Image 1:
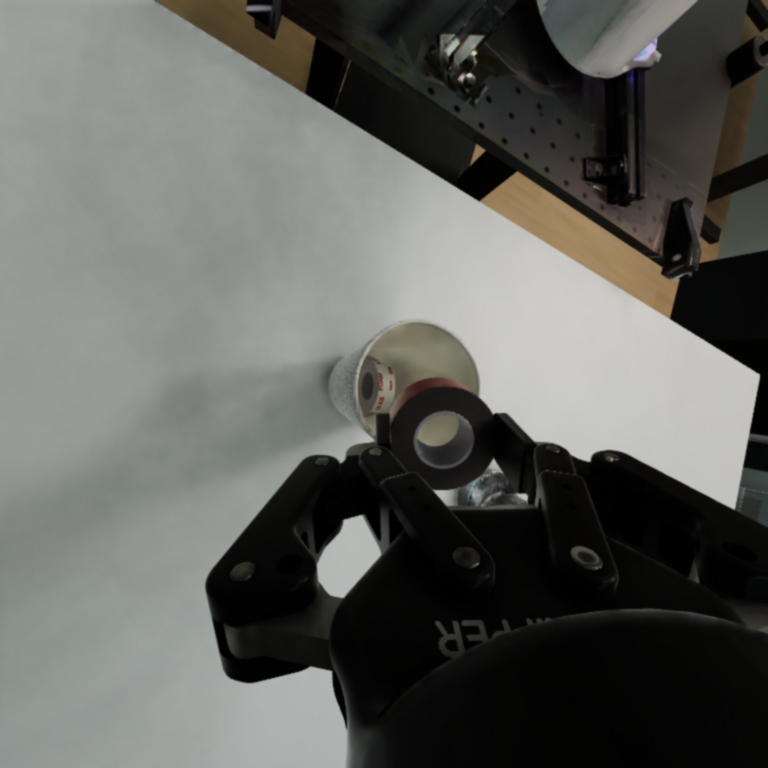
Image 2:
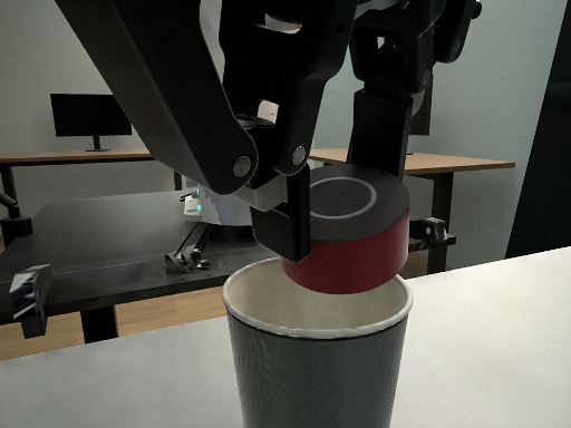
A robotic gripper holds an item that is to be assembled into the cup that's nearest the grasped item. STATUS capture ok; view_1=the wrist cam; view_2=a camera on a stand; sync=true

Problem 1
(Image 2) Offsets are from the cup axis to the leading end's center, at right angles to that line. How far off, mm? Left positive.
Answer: -11.3 mm
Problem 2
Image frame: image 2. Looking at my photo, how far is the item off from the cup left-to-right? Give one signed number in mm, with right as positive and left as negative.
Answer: +11.3 mm
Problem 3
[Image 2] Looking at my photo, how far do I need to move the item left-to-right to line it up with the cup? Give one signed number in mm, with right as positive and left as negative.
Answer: -11.3 mm
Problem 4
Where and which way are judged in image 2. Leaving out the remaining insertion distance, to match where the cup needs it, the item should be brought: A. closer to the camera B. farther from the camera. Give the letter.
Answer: B
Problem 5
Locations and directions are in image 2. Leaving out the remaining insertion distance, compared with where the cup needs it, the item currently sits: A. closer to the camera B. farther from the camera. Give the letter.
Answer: A
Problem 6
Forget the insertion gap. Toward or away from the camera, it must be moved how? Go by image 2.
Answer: Away from the camera
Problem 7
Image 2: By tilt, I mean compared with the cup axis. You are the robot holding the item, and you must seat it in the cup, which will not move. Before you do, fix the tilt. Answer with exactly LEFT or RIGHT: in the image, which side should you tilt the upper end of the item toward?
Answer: RIGHT
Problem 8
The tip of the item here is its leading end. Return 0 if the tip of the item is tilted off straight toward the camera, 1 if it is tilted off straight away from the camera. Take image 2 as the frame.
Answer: 1
